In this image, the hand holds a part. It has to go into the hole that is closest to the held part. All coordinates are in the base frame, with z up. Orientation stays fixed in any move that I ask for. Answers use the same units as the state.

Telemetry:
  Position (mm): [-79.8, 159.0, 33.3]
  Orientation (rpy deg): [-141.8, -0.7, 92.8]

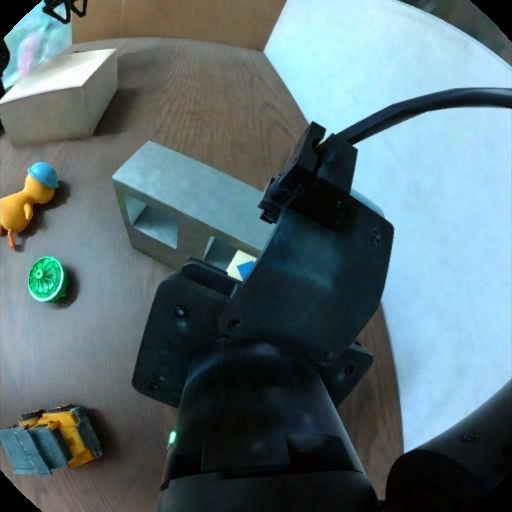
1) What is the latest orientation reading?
[-141.8, -0.7, 92.8]
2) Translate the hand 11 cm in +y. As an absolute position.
[-79.8, 269.0, 33.3]
